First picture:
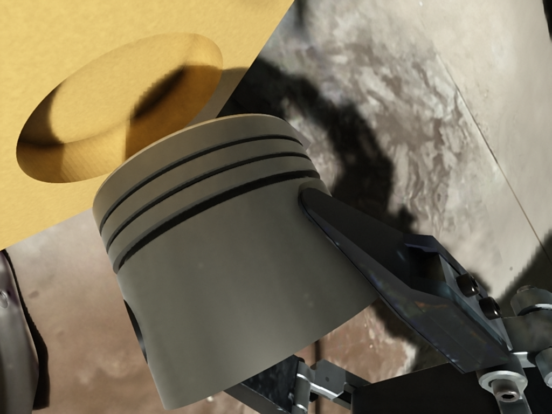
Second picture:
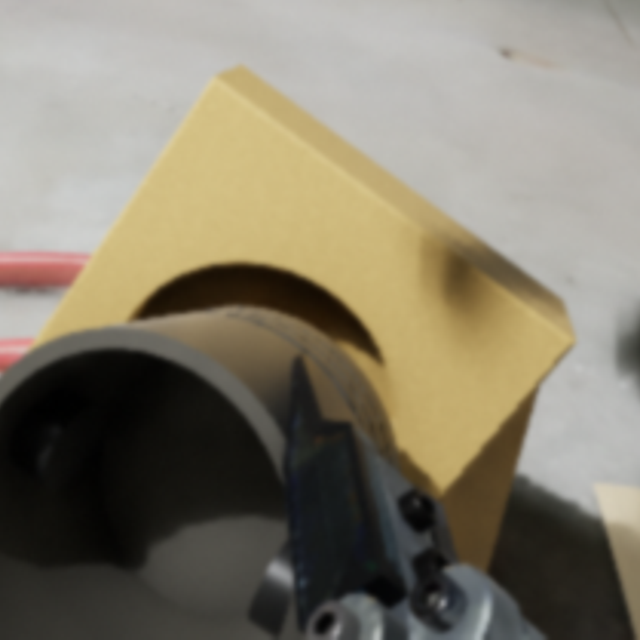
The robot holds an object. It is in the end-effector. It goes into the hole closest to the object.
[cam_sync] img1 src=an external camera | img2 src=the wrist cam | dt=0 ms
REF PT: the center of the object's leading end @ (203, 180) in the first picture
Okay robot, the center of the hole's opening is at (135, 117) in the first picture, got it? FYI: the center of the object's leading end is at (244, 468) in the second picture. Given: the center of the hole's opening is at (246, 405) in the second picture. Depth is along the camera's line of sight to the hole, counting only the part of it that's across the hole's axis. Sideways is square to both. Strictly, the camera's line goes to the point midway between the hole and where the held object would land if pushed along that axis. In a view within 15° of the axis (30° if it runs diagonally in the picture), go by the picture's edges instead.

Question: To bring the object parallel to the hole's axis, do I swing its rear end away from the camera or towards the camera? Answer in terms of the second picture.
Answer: away
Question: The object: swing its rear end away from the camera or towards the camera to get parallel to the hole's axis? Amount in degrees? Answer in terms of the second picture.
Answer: 7° away
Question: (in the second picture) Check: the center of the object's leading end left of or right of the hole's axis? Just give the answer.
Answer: right
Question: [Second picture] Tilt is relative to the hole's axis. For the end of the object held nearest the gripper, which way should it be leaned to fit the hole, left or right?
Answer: right
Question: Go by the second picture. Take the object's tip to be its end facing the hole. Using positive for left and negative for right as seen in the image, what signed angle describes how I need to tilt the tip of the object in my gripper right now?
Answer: 15°
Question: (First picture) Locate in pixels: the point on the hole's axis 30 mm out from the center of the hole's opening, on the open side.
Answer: (198, 199)
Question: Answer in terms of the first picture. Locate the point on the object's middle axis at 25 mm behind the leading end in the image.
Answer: (238, 255)
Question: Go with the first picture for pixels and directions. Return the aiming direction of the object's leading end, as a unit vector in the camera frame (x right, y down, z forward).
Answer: [-0.45, -0.86, 0.24]
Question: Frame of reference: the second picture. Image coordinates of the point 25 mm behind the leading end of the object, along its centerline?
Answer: (189, 498)
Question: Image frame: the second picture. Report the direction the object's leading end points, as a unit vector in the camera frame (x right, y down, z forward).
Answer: [0.35, 0.03, 0.94]
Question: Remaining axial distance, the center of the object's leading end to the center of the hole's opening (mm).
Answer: 26 mm
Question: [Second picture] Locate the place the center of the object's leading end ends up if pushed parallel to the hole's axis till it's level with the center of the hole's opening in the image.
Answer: (268, 414)
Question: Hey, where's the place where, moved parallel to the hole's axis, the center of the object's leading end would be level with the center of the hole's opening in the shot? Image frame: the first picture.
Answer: (150, 111)
